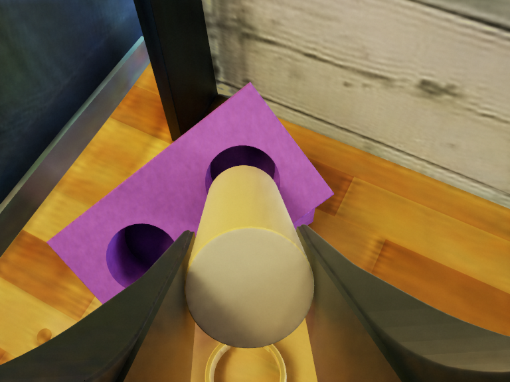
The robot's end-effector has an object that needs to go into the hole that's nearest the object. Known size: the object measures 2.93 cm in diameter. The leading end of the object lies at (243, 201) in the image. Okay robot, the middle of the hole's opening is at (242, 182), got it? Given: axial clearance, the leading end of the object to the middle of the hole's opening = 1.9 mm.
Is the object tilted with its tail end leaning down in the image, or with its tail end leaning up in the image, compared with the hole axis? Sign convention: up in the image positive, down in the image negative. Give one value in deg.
+0.3

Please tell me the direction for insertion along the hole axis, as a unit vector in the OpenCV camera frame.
[-0.03, -0.20, 0.98]

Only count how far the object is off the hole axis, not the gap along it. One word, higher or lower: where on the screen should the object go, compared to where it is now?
higher

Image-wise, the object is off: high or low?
Low

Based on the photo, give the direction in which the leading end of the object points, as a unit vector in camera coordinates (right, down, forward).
[-0.04, -0.20, 0.98]

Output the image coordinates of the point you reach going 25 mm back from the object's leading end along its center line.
(244, 216)

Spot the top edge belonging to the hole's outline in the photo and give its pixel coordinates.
(242, 145)

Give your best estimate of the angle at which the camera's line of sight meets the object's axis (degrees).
12.7

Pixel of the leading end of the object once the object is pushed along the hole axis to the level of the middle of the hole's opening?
(243, 199)

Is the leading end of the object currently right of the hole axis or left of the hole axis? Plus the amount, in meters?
0.0004 m right

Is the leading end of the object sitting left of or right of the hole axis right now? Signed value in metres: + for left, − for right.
-0.0004
